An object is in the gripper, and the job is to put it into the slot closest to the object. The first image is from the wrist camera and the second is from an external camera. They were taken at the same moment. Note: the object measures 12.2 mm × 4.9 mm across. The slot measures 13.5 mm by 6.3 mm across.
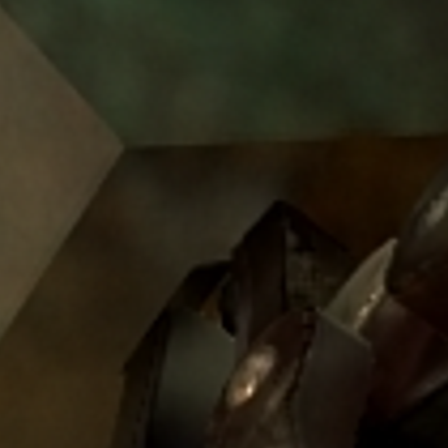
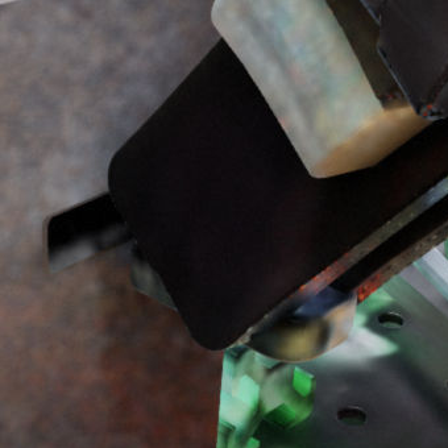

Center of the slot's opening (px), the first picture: (175, 317)
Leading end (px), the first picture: (251, 262)
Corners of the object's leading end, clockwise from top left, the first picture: (268, 223), (296, 221), (235, 300), (206, 303)
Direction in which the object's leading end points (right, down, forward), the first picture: [-0.61, -0.69, 0.40]
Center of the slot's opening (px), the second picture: (97, 225)
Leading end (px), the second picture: (154, 244)
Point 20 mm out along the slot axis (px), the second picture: (250, 300)
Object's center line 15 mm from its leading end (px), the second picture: (262, 296)
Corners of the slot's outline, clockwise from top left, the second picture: (47, 219), (144, 178), (142, 231), (48, 275)
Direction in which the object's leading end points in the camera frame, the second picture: [-0.77, -0.40, 0.49]
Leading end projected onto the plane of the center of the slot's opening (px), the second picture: (148, 240)
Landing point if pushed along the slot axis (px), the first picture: (245, 255)
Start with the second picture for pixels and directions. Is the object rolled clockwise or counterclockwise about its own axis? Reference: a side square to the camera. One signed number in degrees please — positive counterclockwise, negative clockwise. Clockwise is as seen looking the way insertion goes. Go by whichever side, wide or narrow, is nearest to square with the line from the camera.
34
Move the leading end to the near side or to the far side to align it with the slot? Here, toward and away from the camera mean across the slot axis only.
Near side
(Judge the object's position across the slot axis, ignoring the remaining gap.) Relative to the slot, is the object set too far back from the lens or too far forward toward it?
Too far back from the lens, 8.9 mm.
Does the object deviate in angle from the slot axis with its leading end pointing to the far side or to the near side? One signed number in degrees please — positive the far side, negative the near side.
1
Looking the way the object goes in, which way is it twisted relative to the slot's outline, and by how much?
Clockwise, 3°
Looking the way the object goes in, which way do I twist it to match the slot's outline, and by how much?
Counterclockwise, 3°
